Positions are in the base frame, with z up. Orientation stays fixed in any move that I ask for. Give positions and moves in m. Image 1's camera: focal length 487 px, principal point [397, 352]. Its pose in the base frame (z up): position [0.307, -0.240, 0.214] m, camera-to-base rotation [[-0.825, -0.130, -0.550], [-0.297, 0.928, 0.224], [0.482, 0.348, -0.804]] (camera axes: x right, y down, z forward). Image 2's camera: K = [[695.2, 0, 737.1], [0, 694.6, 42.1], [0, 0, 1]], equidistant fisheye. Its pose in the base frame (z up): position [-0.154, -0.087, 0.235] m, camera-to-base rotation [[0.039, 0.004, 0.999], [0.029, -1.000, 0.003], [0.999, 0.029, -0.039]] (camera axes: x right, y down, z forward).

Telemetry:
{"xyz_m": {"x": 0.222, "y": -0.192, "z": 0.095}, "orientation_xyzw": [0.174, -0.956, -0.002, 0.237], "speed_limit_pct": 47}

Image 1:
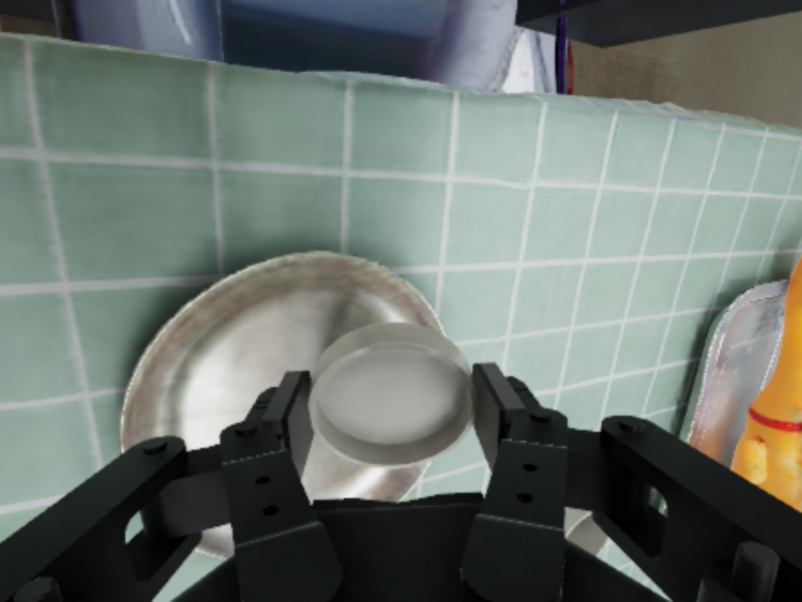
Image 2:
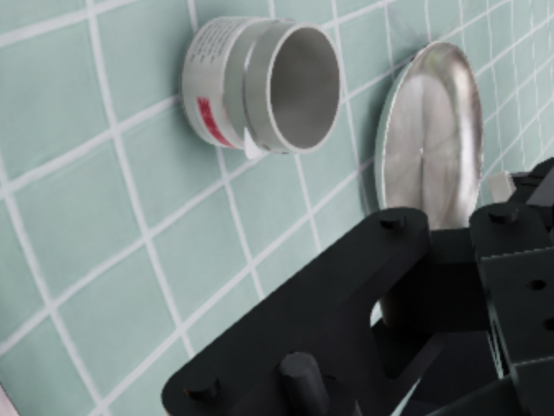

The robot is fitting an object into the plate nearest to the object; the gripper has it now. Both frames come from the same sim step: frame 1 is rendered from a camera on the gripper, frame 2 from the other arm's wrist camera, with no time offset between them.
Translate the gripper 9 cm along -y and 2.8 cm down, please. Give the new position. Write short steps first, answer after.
Now at {"x": 0.222, "y": -0.192, "z": 0.095}
Move by {"x": 0.000, "y": -0.090, "z": -0.028}
x: 0.222 + 0.000 = 0.222
y: -0.192 - 0.090 = -0.282
z: 0.095 - 0.028 = 0.067
So: {"x": 0.222, "y": -0.282, "z": 0.067}
